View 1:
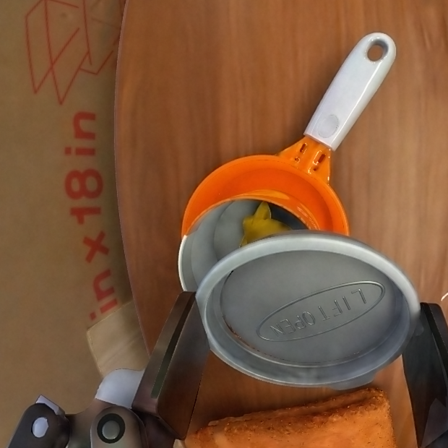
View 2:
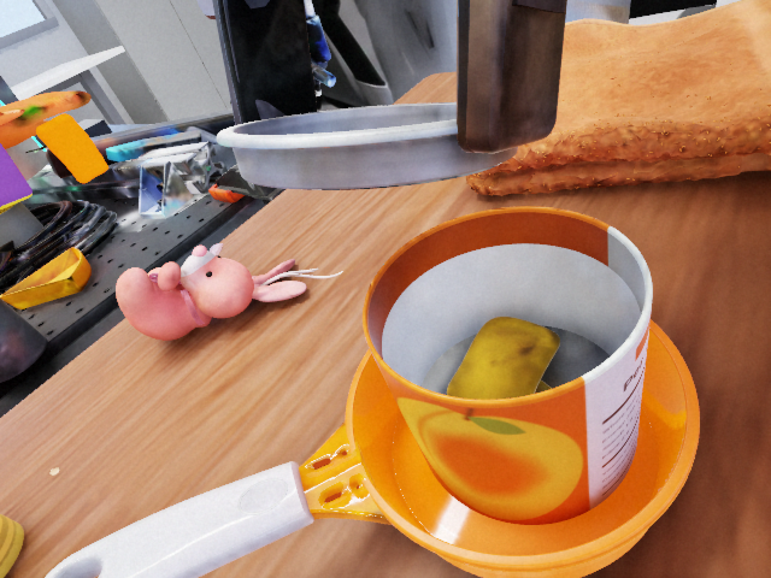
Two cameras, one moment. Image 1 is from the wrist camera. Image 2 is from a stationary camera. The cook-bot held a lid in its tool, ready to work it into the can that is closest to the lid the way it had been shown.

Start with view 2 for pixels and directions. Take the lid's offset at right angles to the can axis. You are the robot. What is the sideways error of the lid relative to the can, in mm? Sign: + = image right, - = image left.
-17.2 mm
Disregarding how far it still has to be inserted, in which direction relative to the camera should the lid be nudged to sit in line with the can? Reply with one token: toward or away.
toward
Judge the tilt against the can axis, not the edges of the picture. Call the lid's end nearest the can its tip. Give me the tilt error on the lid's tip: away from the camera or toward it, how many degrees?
Toward the camera, 15°
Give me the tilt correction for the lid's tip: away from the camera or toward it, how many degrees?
Away from the camera, 15°
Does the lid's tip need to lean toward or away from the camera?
It needs to lean away from the camera.
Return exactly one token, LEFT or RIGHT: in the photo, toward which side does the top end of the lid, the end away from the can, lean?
RIGHT
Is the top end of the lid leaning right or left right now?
Right
